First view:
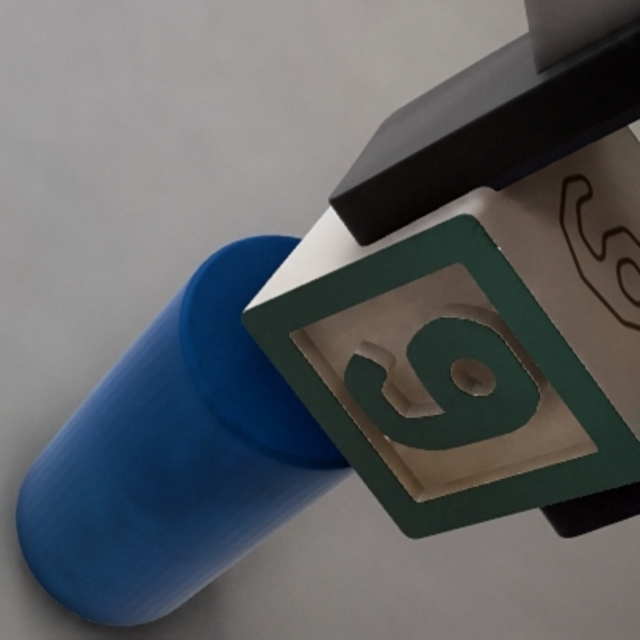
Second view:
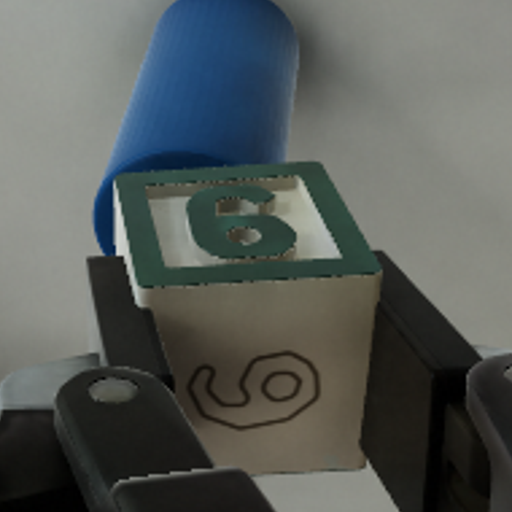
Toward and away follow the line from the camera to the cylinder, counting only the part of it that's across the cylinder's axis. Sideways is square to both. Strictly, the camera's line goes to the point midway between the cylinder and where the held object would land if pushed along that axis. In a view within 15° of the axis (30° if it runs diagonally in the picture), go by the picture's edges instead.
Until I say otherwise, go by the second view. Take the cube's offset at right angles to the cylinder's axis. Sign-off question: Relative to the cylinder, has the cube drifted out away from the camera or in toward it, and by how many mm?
In toward the camera, 2 mm
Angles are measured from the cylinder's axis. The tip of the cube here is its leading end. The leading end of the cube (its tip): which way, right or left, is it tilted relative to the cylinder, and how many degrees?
Left, 15°
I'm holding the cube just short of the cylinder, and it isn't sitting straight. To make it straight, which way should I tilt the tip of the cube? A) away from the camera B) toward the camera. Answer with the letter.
B
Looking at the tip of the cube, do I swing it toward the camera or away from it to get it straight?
Toward
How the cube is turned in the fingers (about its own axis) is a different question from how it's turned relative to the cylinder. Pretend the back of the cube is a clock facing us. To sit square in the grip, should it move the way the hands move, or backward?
It should move the way the hands move, 2°.
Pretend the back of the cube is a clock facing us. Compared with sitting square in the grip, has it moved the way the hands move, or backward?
It has moved backward, 2°.
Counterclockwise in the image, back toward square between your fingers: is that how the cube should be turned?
No
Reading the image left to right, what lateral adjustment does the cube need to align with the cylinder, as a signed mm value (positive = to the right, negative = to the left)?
-6 mm
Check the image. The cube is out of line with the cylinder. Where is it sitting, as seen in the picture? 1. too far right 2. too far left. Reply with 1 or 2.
1
